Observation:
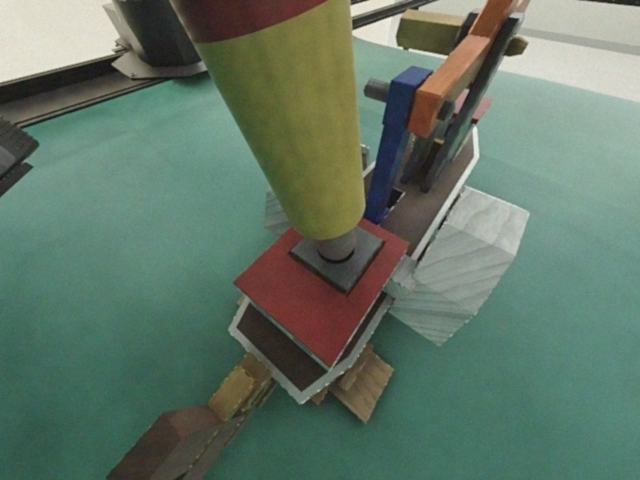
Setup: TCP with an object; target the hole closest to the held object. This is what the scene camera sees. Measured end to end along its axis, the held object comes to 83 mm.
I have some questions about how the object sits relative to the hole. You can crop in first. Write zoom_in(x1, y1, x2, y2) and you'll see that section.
zoom_in(270, 130, 450, 310)
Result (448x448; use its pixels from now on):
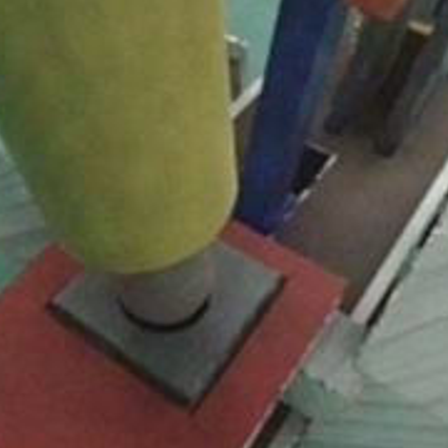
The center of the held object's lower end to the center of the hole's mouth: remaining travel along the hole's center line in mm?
4 mm
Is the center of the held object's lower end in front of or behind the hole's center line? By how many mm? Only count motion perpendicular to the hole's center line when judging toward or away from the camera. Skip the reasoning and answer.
2 mm in front
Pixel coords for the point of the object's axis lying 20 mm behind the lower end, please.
(140, 200)
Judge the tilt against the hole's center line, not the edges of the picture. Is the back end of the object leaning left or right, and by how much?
Left, 11.2°
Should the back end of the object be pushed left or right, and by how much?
Right, 11.2°
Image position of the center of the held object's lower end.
(167, 288)
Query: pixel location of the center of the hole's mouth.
(163, 291)
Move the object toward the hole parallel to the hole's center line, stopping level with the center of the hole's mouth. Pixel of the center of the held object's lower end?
(166, 301)
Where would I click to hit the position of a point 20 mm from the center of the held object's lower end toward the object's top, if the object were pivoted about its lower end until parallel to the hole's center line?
(174, 196)
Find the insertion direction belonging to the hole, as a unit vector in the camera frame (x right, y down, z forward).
[0.02, 0.56, 0.83]
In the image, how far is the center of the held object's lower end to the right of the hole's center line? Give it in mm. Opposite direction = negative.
0
